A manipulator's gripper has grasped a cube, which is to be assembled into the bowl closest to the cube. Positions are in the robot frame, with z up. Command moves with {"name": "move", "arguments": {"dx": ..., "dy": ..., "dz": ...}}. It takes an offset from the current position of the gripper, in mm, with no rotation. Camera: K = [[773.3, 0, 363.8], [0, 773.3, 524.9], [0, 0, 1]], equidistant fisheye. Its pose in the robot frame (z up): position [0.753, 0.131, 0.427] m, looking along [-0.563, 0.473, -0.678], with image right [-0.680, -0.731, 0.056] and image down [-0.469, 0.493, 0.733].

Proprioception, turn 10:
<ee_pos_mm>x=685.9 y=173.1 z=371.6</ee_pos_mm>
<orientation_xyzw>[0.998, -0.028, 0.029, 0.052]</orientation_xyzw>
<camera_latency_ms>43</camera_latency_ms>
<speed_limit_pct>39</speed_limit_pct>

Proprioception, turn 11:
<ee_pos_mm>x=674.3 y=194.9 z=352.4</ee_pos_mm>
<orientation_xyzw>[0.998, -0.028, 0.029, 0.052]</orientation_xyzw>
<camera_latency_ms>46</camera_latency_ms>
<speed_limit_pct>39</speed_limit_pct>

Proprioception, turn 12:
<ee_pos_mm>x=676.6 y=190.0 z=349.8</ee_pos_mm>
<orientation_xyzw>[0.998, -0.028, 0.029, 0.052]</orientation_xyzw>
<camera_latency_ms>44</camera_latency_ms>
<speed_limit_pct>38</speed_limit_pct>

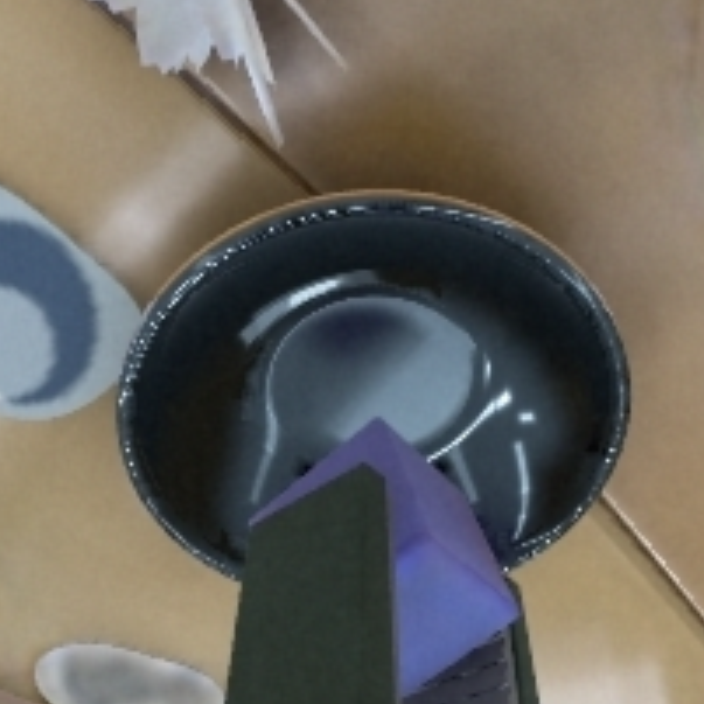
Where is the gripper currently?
x=676.6 y=190.0 z=349.8

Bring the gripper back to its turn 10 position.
{"name": "move", "arguments": {"dx": 9.3, "dy": -16.9, "dz": 21.8}}

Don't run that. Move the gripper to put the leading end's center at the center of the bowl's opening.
{"name": "move", "arguments": {"dx": -1.9, "dy": -4.0, "dz": -13.9}}
